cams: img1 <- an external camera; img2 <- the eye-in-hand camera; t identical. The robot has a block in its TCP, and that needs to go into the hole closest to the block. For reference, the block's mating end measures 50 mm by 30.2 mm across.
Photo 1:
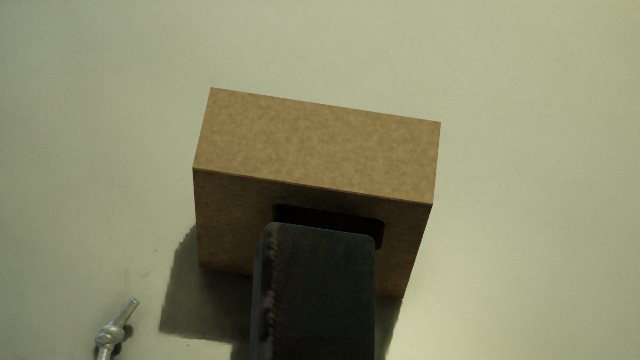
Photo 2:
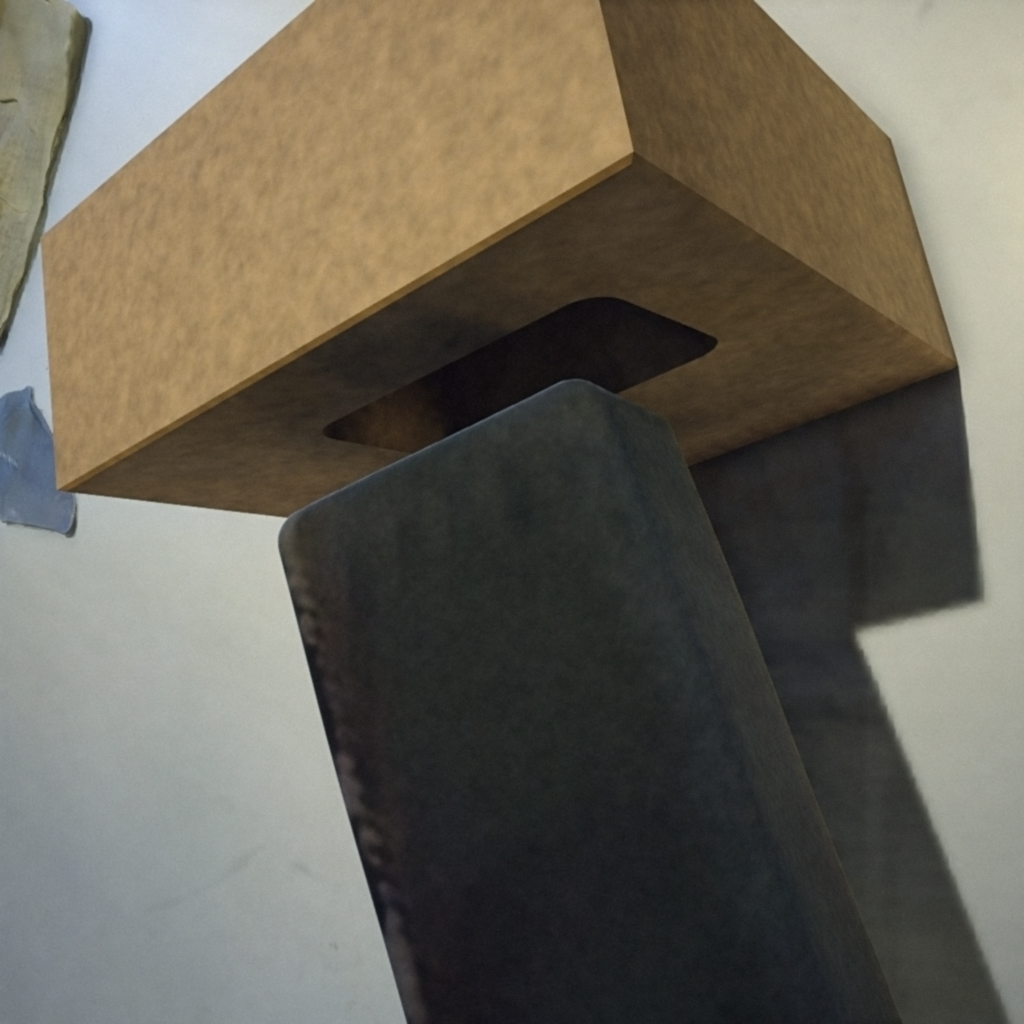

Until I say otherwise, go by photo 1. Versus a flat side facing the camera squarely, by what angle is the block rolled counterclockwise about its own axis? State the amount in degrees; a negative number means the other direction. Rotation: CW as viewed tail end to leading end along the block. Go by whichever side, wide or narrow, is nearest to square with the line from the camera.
-13
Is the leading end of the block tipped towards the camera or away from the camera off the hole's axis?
Towards
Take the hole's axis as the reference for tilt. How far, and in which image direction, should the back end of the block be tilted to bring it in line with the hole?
7° to the left
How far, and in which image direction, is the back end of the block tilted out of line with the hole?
7° to the right
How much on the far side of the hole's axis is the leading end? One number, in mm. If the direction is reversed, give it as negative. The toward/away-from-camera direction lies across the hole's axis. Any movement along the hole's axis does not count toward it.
-7.2
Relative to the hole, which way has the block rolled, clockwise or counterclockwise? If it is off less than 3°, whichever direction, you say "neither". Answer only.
Clockwise
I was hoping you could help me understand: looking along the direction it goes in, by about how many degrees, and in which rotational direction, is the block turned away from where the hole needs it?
11° clockwise
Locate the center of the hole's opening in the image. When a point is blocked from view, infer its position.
[327, 227]
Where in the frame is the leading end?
[314, 237]
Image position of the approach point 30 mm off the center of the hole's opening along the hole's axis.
[318, 288]
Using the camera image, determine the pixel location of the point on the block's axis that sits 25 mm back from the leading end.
[312, 291]
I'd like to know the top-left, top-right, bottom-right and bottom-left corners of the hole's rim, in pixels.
[272, 202], [387, 219], [379, 252], [270, 235]
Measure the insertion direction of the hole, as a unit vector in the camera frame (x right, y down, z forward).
[0.14, -0.85, 0.51]
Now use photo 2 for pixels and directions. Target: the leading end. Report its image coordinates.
[466, 460]
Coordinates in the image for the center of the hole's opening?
[515, 390]
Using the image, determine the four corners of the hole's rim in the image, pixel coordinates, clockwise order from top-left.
[309, 434], [600, 285], [729, 344], [456, 463]
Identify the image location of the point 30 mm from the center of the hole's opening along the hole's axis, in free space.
[554, 600]
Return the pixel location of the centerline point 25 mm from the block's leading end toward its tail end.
[522, 637]
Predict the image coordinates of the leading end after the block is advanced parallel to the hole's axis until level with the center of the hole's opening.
[454, 393]
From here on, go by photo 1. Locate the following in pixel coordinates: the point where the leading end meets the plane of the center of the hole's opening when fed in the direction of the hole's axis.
[317, 218]
